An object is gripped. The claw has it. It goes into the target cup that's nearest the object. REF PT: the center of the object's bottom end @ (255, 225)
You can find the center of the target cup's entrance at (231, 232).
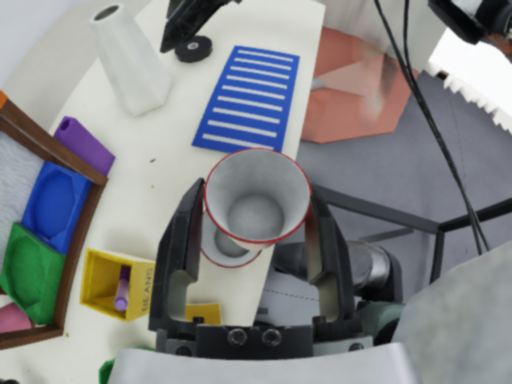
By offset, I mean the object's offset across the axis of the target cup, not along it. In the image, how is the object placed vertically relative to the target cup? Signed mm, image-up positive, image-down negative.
+2.2 mm

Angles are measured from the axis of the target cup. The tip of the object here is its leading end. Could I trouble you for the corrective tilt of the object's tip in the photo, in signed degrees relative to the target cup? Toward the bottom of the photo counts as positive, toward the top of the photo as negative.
-11°

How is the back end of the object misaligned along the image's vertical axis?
Tilted up

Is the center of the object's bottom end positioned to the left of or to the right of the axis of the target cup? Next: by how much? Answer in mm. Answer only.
17.8 mm right

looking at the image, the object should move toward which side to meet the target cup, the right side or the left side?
the left side

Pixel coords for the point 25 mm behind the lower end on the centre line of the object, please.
(256, 211)

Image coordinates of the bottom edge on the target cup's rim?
(230, 265)

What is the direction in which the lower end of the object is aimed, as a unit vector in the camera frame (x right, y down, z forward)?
[-0.03, 0.48, 0.88]

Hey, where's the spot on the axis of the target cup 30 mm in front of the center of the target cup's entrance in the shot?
(227, 226)

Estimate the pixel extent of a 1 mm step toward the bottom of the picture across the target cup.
1.3

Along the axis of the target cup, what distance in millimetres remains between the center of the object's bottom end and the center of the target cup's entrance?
Can't tell exactly from nearly end-on: about 2 to 21 mm. A side view would settle it.

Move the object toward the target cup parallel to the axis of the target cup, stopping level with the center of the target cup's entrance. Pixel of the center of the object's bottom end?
(254, 229)

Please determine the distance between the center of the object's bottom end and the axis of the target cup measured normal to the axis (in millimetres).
17.9
